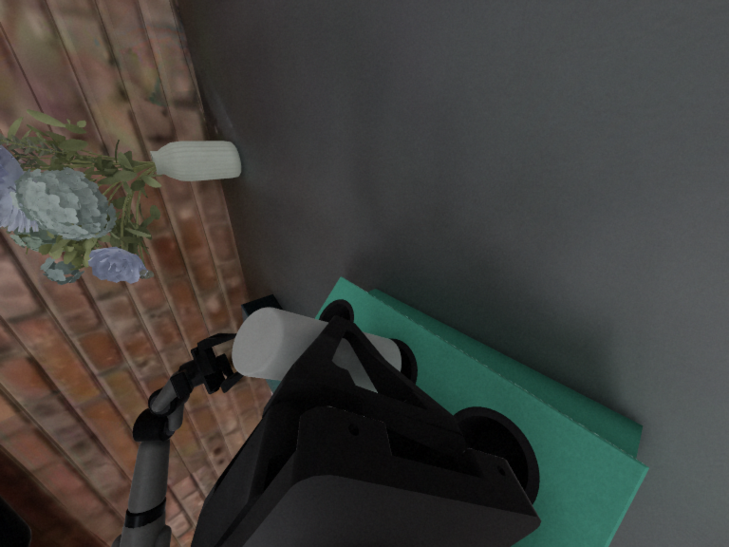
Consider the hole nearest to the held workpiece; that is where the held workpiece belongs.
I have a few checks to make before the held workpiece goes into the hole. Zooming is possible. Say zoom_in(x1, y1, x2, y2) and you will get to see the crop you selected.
zoom_in(180, 250, 460, 530)
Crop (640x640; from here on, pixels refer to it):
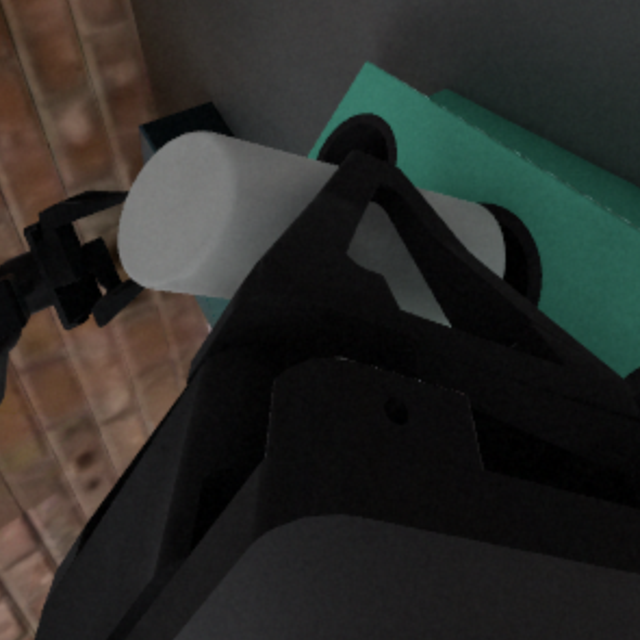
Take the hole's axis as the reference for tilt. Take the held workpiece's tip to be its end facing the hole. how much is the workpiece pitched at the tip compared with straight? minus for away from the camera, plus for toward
+15.4°
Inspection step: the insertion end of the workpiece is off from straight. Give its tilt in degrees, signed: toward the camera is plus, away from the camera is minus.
15.4°
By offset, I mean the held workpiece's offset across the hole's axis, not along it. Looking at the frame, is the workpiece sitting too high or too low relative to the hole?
Too high
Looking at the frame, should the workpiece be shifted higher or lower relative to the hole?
Lower
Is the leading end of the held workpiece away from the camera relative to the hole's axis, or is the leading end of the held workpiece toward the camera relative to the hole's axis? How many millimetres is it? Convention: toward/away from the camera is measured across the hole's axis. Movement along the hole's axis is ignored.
1 mm away
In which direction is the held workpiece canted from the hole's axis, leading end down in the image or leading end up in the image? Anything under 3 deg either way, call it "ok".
Up
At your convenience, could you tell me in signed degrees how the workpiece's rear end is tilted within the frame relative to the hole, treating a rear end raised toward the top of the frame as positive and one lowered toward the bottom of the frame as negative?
-3.9°
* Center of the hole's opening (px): (474, 277)
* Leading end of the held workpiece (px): (465, 263)
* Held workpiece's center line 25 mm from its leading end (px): (394, 249)
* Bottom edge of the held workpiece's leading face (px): (454, 326)
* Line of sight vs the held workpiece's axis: 50.1 deg
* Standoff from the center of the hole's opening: 5 mm
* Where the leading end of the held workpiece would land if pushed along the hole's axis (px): (475, 266)
